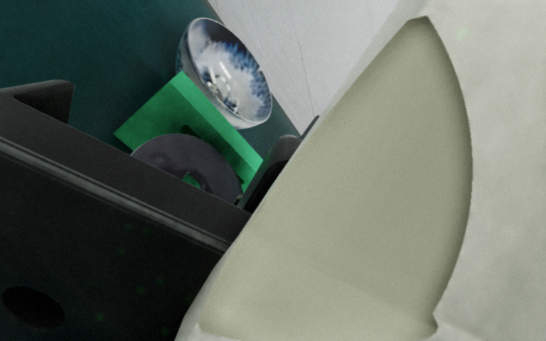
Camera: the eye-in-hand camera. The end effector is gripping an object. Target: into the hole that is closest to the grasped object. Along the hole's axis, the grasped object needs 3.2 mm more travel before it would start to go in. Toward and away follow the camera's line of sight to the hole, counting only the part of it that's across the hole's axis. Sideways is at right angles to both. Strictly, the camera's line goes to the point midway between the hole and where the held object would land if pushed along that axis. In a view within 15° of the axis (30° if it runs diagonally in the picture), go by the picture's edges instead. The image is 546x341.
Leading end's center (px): (219, 155)
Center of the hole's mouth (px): (213, 157)
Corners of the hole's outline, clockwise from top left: (177, 130), (186, 123), (245, 182), (236, 186)
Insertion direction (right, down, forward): [0.18, -0.65, 0.74]
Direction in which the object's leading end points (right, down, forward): [0.23, -0.68, 0.70]
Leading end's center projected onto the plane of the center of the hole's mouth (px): (221, 152)
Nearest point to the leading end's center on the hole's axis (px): (212, 160)
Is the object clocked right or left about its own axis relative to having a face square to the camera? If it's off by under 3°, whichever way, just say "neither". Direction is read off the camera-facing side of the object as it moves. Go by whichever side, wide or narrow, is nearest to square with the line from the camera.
Right
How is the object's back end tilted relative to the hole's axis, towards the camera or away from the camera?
Away
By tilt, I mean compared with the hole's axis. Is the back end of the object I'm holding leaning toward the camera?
No.
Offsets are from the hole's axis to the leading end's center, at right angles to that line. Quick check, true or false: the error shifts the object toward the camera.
True
